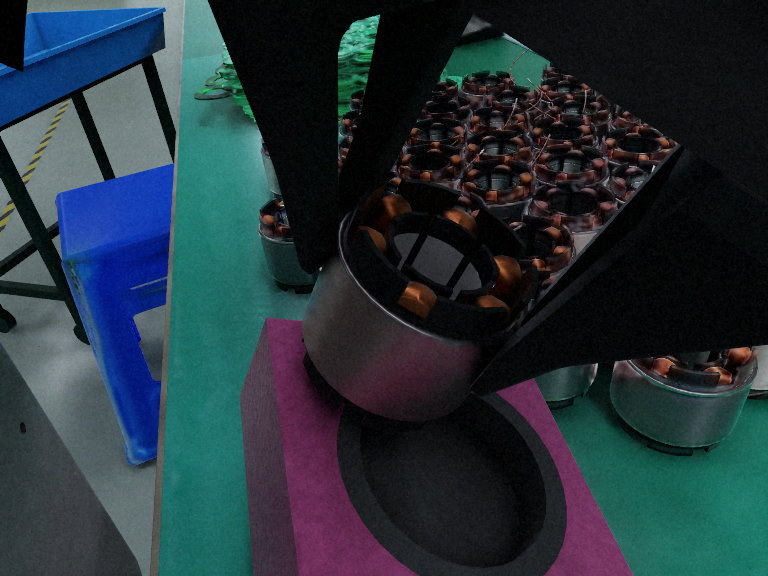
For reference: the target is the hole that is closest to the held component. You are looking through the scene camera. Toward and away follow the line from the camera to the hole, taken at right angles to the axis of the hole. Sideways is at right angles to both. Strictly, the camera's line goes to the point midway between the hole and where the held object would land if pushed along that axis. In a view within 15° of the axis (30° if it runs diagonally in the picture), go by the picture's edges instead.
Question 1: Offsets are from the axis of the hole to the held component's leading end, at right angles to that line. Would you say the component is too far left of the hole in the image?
Yes
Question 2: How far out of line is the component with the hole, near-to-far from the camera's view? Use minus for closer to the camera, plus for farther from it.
+7 mm
